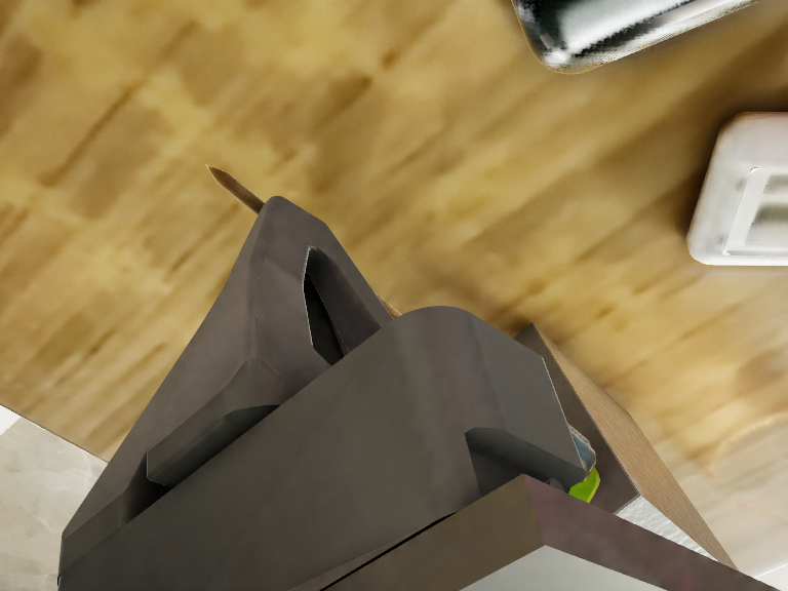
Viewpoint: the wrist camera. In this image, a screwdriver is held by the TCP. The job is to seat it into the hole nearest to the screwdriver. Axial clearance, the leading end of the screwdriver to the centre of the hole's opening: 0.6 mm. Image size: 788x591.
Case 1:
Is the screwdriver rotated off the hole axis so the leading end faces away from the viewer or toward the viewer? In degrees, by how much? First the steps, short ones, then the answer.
If it were straight, the screwdriver would be seen about 44° from end-on
It's seen about 49° from end-on
Its back end leans 49 - 44 = 5° away from the viewer, so its leading end points toward the viewer
So: 5° toward
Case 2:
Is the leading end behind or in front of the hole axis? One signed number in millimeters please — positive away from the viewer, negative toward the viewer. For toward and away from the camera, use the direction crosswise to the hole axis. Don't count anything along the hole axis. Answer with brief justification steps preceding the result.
Leading end at (580, 468), hole at (562, 488)
Gap along the axis ≈ 0.6 mm
Pushed straight in, it lands at (581, 469)
Its miss has a component of 3.0 px toward the viewer
Scale that way ≈ 3.01 px/mm
Offset = 3.0 / 3.01 = 1.0 mm
So: -1.0
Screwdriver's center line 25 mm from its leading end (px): (515, 416)
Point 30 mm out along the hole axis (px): (489, 430)
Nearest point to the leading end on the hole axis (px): (561, 487)
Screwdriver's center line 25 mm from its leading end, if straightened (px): (520, 418)
